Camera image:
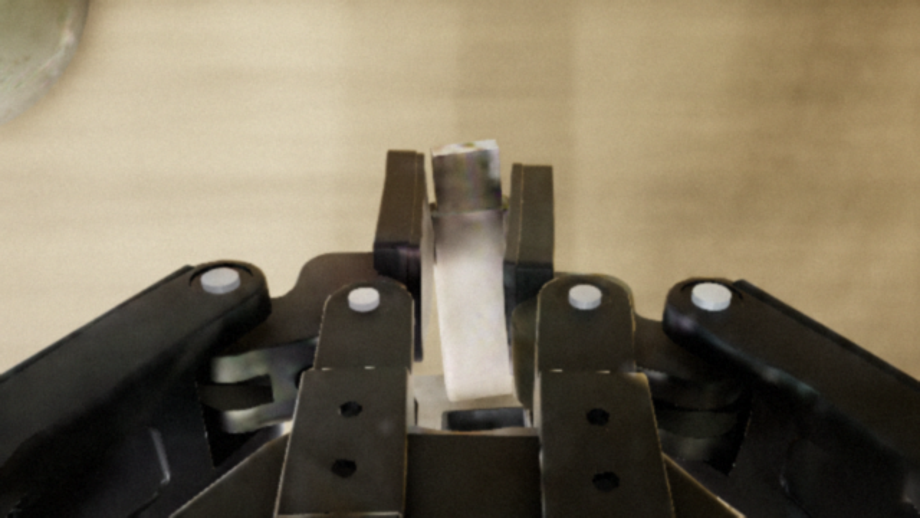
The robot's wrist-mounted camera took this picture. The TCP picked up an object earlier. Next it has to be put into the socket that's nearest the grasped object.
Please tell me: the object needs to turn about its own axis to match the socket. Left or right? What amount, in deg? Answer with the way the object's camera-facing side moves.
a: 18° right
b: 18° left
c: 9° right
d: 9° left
d

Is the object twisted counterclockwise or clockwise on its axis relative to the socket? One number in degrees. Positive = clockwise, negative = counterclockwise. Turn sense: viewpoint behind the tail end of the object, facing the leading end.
-9

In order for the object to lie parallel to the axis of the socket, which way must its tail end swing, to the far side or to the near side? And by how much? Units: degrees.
near side, 2°

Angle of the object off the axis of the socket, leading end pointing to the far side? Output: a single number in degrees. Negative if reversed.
-2

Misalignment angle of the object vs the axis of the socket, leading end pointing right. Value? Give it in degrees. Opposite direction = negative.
-1

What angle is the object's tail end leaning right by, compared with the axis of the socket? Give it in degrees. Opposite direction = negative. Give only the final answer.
+1

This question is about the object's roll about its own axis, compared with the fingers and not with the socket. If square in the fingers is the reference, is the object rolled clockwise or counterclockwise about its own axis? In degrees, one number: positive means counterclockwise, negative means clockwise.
+9

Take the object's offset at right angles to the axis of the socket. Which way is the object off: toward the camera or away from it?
Away from the camera, 6.2 mm.

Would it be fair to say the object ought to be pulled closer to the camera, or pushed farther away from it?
pulled

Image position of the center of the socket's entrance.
(486, 423)

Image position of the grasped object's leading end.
(483, 391)

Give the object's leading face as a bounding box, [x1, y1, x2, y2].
[446, 376, 522, 404]

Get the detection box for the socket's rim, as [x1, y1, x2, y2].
[445, 408, 527, 437]

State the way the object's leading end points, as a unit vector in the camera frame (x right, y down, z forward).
[0.07, 0.87, 0.49]

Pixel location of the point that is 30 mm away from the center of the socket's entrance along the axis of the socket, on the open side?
(473, 298)

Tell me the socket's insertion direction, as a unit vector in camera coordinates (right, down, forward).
[0.09, 0.85, 0.51]

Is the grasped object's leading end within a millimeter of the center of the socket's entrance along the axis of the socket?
no

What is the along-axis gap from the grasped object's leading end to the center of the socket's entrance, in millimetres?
3.3 mm

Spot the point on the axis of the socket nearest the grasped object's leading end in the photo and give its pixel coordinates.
(485, 411)

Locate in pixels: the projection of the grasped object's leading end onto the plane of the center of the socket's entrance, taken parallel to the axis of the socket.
(484, 403)
